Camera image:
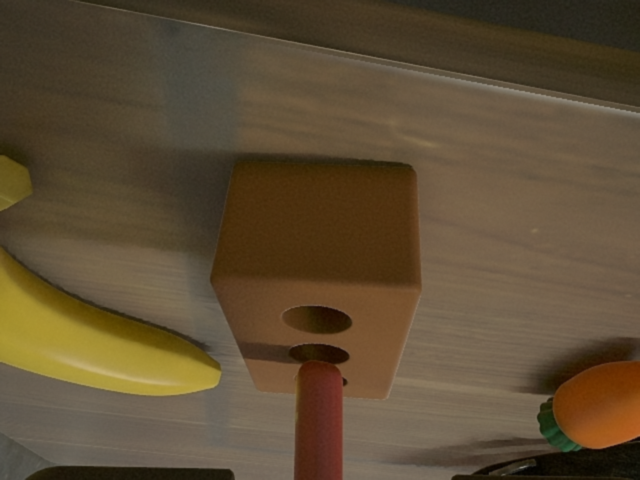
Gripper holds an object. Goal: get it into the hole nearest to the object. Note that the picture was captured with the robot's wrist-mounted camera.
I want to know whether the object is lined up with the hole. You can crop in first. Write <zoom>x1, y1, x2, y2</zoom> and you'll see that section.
<zoom>210, 270, 420, 480</zoom>
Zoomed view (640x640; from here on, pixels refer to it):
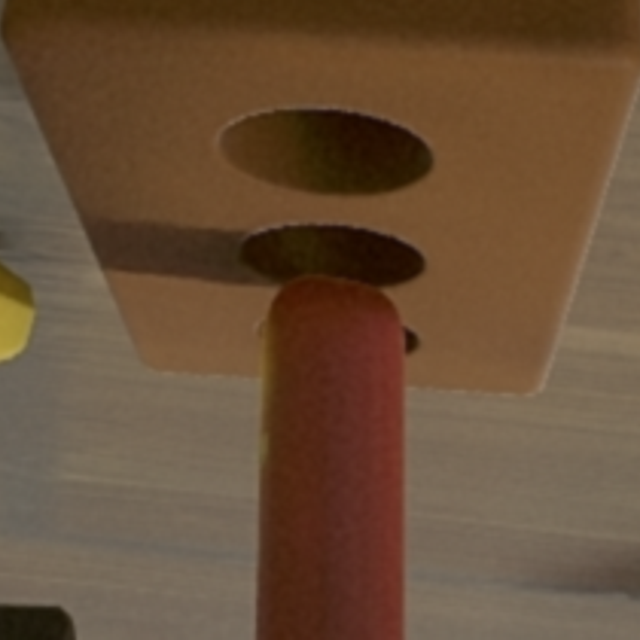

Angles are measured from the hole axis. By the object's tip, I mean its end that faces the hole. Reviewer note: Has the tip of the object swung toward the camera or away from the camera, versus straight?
The tip has swung 3° away from the camera.

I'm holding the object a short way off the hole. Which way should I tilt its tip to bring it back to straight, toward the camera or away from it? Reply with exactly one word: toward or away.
toward

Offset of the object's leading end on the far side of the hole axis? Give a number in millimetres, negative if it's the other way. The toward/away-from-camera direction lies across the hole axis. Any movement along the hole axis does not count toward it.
2.1

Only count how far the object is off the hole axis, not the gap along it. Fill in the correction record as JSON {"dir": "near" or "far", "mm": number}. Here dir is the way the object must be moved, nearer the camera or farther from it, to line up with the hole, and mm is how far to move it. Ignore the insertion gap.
{"dir": "near", "mm": 2.1}

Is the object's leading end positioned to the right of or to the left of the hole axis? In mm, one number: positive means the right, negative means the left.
0.5

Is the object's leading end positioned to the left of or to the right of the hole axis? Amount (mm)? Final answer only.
right, 0.5 mm

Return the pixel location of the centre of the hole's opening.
(331, 258)

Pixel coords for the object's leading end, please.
(333, 285)

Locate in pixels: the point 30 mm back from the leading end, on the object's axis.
(306, 577)

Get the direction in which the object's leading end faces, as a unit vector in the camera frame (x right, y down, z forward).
[0.09, -0.80, 0.59]

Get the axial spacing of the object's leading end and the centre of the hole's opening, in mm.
2.3 mm

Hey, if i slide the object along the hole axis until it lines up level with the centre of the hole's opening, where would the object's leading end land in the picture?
(335, 265)

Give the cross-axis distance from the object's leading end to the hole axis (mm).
2.1 mm
